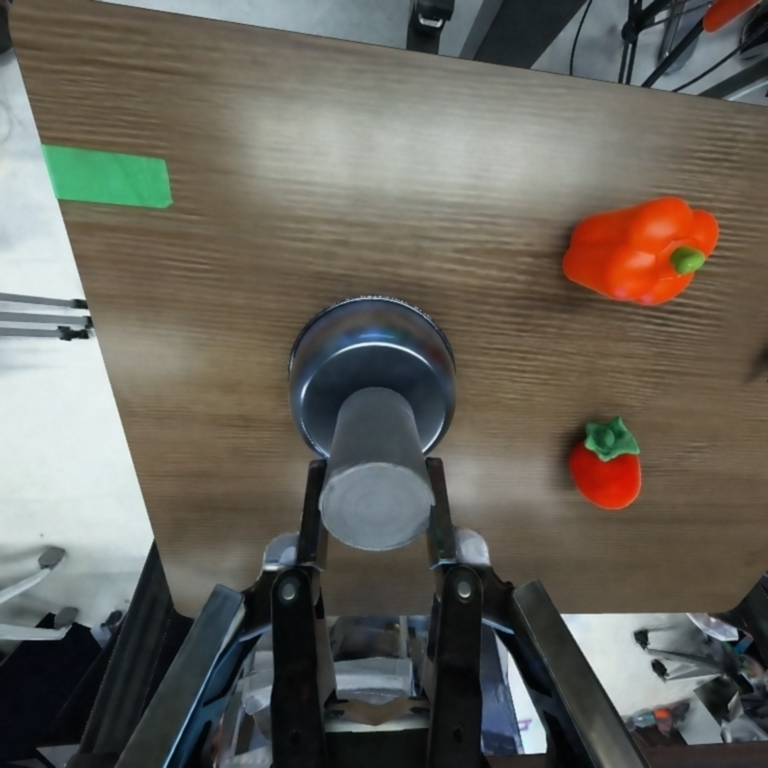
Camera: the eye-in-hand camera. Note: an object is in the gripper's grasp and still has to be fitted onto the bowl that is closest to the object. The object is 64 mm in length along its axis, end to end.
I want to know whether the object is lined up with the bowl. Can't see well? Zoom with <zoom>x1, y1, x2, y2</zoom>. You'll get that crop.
<zoom>240, 280, 500, 540</zoom>
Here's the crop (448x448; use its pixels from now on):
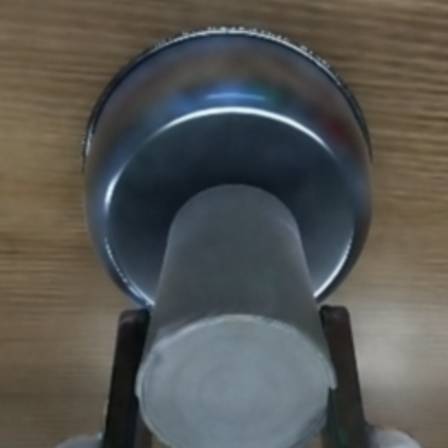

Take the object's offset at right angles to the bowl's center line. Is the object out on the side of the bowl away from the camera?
Yes

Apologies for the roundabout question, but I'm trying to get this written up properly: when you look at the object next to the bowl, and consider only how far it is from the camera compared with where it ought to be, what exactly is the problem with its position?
It's too far from the camera
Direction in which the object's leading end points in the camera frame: [-0.03, -0.39, 0.92]
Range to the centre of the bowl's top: 16.8 cm
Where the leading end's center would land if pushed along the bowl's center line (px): (234, 240)
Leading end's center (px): (234, 243)
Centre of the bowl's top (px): (232, 230)
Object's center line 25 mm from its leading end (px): (235, 289)
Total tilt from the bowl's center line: 1°
